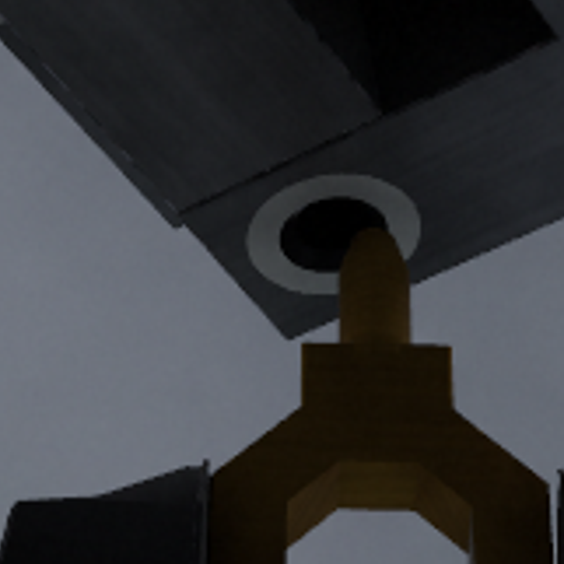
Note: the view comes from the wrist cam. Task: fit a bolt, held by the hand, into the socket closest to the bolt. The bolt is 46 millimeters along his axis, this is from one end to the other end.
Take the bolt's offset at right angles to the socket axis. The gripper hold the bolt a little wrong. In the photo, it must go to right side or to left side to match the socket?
Left side
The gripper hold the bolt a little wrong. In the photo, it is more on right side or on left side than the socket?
Right side
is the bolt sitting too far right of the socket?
yes
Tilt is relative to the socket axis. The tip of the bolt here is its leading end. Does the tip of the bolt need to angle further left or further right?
Further left
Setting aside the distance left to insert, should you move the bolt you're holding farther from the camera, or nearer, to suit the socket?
Farther
